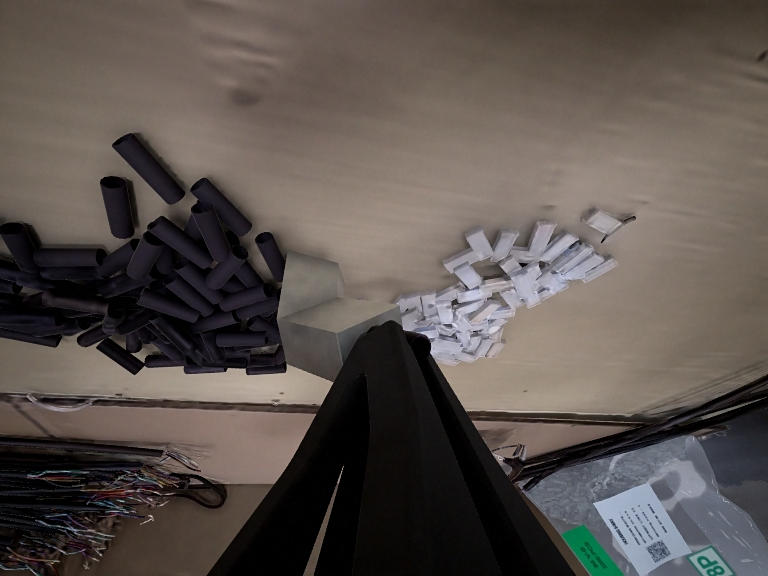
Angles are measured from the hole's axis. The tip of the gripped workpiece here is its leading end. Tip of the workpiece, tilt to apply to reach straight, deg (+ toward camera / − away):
13°
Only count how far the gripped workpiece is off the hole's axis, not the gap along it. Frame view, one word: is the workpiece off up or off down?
up
